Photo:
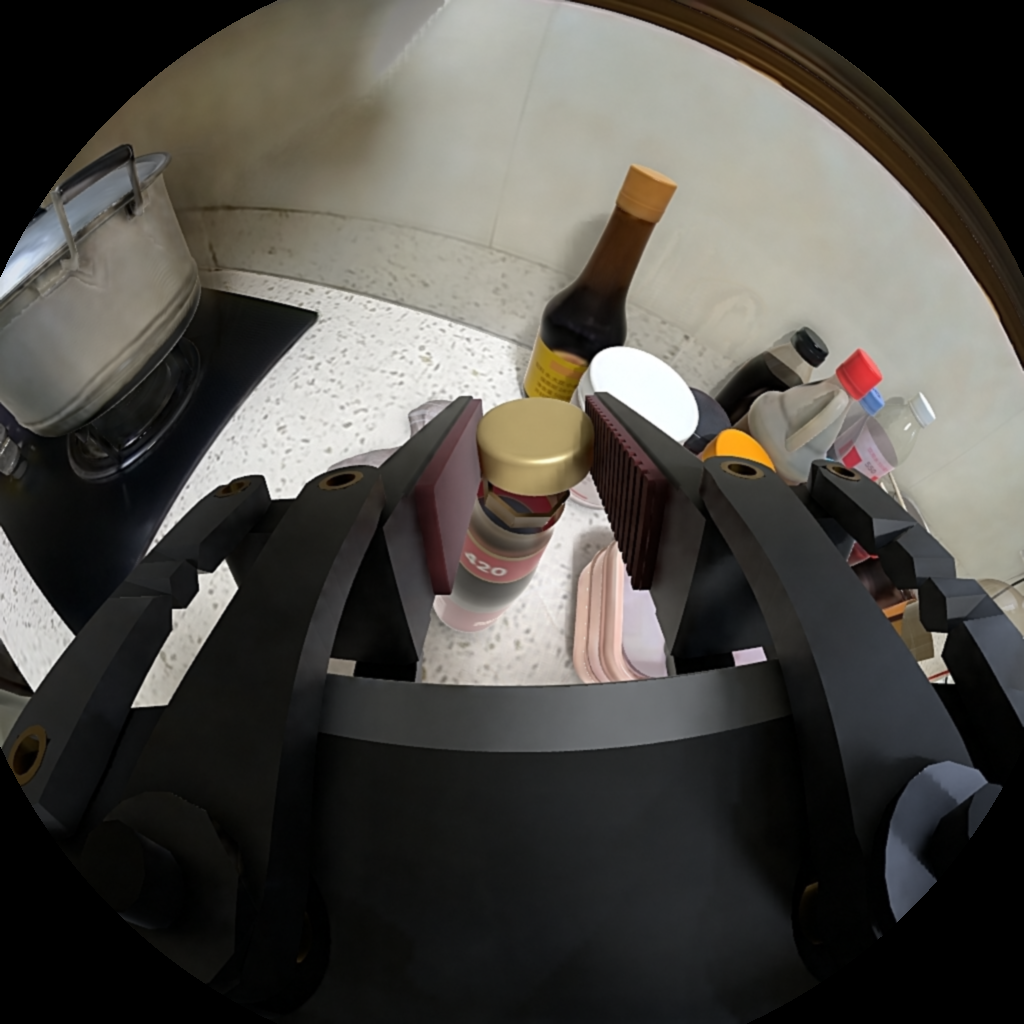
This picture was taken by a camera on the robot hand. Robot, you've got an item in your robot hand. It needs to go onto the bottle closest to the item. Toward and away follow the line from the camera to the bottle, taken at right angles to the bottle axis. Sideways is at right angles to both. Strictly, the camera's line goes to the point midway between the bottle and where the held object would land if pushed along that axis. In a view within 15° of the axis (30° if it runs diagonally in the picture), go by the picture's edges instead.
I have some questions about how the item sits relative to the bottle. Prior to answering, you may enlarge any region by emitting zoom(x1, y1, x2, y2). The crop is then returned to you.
zoom(450, 380, 610, 540)
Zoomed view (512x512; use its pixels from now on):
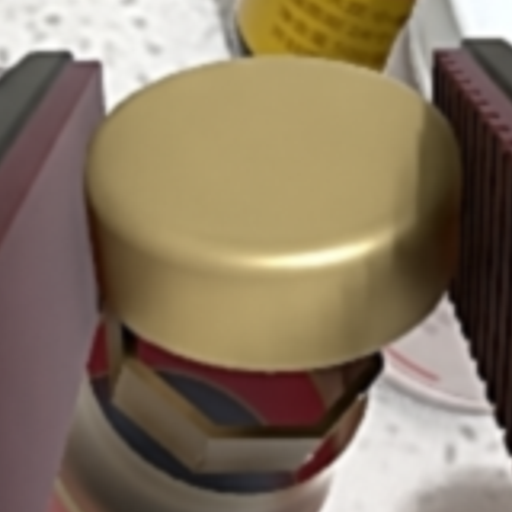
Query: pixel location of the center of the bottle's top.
(252, 316)
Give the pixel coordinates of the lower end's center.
(274, 249)
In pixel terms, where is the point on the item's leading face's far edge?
(336, 156)
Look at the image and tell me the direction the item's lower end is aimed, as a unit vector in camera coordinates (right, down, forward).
[0.06, 0.70, 0.71]
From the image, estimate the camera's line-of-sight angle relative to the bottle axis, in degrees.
32.8°
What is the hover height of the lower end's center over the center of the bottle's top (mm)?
9.4 mm
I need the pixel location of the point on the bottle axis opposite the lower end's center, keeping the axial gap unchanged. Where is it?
(277, 267)
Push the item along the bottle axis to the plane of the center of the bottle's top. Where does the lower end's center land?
(249, 299)
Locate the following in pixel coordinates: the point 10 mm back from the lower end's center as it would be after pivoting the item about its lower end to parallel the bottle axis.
(304, 188)
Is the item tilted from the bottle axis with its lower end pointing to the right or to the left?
Right
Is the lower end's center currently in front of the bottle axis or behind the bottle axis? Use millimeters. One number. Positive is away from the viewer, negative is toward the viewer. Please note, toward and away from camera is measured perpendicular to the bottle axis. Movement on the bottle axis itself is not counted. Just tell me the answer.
1.6
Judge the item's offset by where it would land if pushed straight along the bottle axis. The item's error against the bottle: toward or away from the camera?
Away
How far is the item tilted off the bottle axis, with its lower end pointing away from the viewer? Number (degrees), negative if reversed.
-12.7
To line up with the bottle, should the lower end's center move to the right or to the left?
Right
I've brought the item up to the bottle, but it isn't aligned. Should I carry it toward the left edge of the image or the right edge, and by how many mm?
The right edge, 0.9 mm
